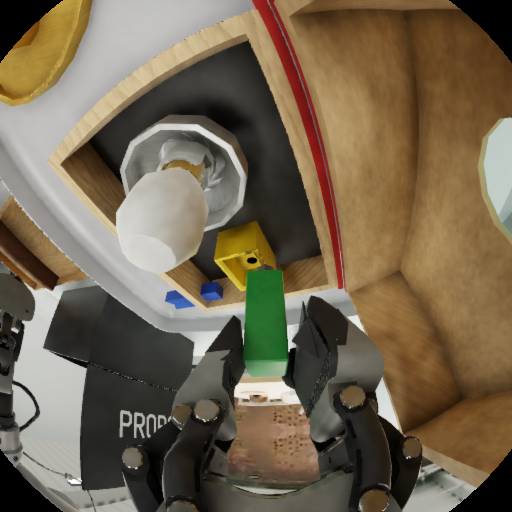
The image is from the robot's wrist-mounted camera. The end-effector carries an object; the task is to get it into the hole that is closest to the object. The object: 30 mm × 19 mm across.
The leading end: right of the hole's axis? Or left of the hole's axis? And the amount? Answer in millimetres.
10.7 mm right

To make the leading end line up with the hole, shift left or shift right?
Left

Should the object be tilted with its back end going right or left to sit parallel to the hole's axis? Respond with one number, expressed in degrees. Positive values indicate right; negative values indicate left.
1

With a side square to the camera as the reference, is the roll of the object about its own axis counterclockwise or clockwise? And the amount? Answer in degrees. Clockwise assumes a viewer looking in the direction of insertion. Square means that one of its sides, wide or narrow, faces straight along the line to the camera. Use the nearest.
2 deg counterclockwise

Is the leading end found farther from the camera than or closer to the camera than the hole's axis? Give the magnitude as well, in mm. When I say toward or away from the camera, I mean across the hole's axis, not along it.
4.3 mm closer

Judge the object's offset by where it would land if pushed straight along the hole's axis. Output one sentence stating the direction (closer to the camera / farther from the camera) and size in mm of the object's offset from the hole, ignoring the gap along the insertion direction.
The object is 4.3 mm closer to the camera.

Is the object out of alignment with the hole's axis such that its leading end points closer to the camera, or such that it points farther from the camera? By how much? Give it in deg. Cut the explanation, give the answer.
4 deg farther

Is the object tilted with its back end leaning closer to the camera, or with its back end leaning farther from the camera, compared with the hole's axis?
Closer

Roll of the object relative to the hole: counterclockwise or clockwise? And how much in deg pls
17 deg clockwise

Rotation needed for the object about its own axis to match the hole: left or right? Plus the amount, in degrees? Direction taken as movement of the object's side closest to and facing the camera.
17 deg left

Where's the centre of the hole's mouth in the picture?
(247, 273)

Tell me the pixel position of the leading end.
(265, 275)

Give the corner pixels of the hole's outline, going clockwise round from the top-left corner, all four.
(219, 261), (254, 252), (272, 282), (242, 289)

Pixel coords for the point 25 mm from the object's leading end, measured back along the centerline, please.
(266, 312)

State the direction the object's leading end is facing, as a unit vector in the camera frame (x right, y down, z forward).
[0.01, -0.72, 0.69]

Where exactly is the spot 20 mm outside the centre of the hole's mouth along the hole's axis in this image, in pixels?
(246, 301)

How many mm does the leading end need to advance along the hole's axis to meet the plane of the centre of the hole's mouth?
5.0 mm

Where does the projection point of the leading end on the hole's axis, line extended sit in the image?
(247, 279)

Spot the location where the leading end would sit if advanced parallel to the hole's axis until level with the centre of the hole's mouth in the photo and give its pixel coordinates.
(265, 268)
